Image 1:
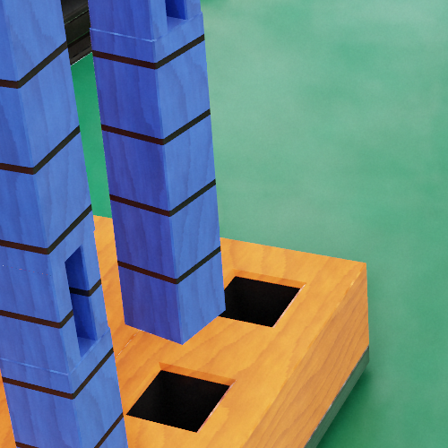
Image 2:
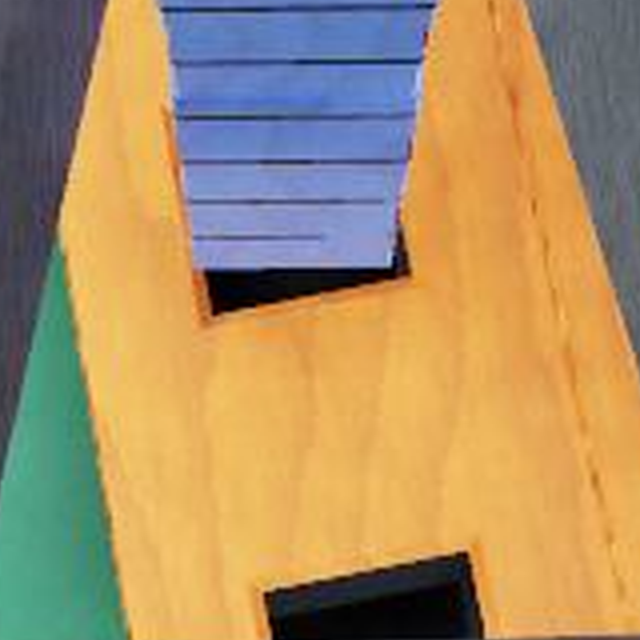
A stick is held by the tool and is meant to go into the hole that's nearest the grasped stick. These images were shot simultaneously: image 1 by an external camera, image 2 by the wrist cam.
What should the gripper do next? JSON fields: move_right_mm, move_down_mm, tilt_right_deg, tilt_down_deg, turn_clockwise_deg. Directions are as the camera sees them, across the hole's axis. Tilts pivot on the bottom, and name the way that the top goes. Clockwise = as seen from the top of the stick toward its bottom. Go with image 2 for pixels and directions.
{"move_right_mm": 0.0, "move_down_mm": -2.1, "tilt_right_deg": -1, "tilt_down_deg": -2, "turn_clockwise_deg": -10}
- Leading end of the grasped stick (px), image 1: (175, 317)
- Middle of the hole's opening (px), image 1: (177, 396)
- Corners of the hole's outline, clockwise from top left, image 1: (159, 364), (233, 380), (197, 430), (121, 412)
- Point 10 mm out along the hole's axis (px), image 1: (172, 355)
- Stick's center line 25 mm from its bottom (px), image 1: (163, 203)
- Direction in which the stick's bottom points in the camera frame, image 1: [0.13, 0.85, 0.51]
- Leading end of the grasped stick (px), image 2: (291, 170)
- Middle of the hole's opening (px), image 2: (293, 193)
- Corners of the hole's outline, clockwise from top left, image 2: (168, 110), (376, 69), (420, 278), (207, 320)
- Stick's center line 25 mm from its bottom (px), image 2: (292, 101)
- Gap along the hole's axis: 17.7 mm
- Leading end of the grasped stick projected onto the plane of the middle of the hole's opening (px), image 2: (293, 220)
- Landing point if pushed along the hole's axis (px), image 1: (184, 390)

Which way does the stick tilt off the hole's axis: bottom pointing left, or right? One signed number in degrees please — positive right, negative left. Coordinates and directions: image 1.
-1

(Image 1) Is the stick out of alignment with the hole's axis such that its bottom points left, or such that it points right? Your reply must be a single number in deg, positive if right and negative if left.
-1
